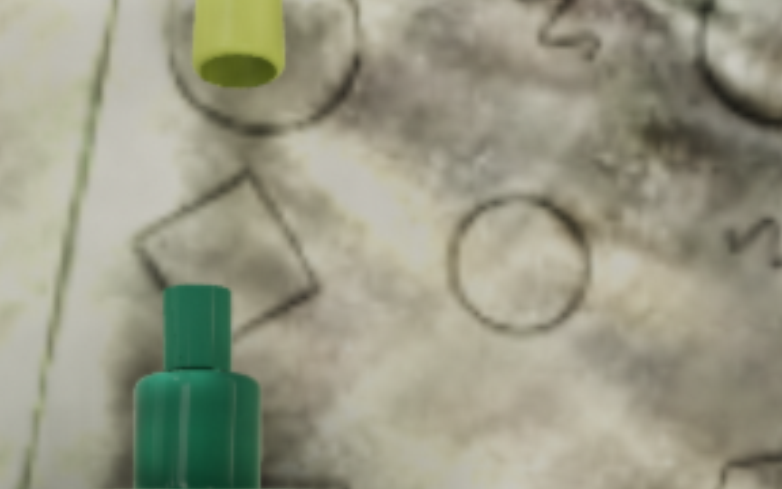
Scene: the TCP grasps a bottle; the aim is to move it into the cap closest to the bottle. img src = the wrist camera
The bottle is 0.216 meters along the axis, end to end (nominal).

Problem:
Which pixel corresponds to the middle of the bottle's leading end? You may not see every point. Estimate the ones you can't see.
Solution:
(197, 292)
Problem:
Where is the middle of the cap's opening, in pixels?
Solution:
(238, 71)
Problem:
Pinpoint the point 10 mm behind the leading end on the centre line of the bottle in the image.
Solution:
(197, 372)
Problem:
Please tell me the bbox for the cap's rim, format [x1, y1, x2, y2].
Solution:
[200, 54, 276, 87]
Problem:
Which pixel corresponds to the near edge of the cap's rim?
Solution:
(239, 53)
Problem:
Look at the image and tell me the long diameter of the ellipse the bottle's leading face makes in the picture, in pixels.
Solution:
70
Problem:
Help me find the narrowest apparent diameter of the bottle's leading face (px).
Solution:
17
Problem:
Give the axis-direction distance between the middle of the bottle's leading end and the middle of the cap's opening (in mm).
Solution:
28.5
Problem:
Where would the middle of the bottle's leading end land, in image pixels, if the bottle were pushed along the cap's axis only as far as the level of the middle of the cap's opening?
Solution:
(199, 64)
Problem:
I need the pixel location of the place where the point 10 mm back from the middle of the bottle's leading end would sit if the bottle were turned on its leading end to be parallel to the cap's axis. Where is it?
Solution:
(196, 372)
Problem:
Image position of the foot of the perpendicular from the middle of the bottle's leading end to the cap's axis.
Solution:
(237, 296)
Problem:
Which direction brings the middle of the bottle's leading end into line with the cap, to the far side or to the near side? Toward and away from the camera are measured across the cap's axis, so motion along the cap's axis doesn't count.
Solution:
Far side
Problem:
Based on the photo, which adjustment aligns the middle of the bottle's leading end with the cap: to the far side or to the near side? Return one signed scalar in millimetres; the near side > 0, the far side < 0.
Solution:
-1.8
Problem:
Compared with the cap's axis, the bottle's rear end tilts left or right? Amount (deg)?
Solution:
0 deg
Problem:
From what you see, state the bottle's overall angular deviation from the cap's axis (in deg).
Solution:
1
